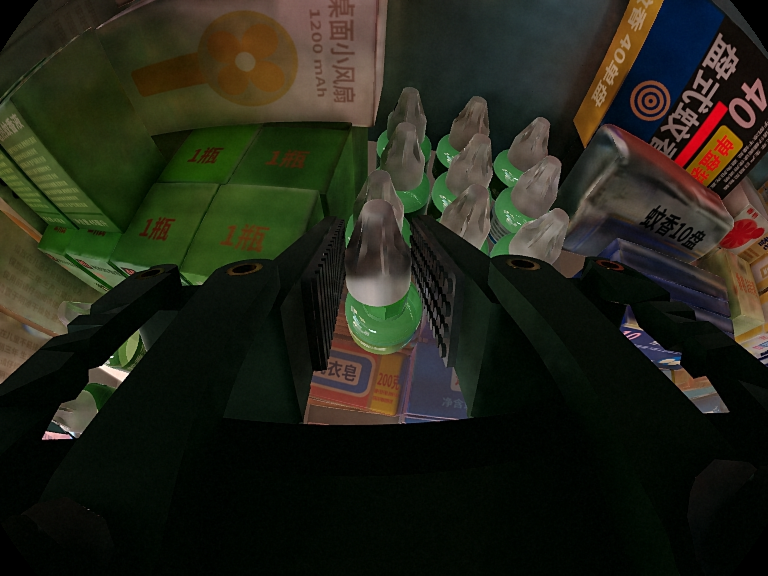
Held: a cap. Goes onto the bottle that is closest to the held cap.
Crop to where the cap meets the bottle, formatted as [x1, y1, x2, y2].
[280, 180, 440, 340]
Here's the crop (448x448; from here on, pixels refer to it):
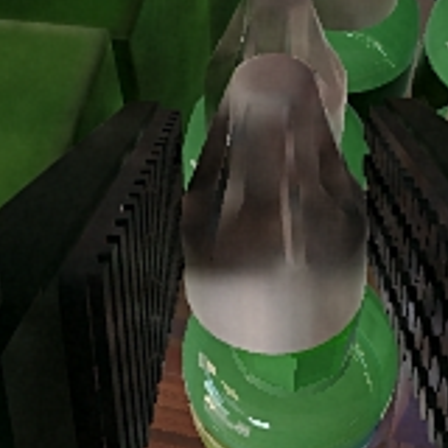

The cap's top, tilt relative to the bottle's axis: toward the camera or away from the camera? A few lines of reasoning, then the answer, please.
If it were straight, the cap would be seen about 25° from end-on
It's seen about 38° from end-on
Its top leans 38 - 25 = 13° away from the camera, so its lower end points toward the camera
So: Away
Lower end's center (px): [275, 280]
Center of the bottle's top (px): [297, 294]
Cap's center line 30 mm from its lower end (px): [274, 131]
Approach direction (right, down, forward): [-0.04, 0.40, 0.91]
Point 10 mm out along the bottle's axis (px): [300, 265]
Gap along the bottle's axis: 5.2 mm
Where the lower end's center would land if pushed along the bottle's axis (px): [274, 294]
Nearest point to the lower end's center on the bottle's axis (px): [298, 279]
